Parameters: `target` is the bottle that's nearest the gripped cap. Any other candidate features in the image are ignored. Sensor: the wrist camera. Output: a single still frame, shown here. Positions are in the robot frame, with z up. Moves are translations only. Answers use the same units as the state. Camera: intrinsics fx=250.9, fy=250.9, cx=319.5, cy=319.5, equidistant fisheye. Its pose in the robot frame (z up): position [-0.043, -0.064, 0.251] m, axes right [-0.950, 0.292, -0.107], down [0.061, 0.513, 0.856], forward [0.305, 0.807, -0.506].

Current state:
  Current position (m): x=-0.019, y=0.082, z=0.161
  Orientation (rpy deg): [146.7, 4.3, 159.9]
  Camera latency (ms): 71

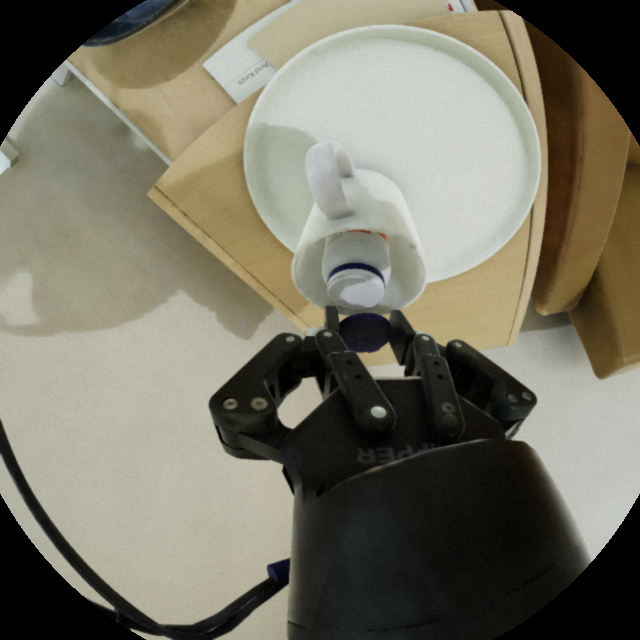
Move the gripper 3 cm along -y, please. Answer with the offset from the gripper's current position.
x=0.000, y=-0.030, z=0.000

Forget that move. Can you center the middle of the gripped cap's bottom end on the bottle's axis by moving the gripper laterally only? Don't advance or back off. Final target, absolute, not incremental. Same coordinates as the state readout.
x=-0.016, y=0.064, z=0.161
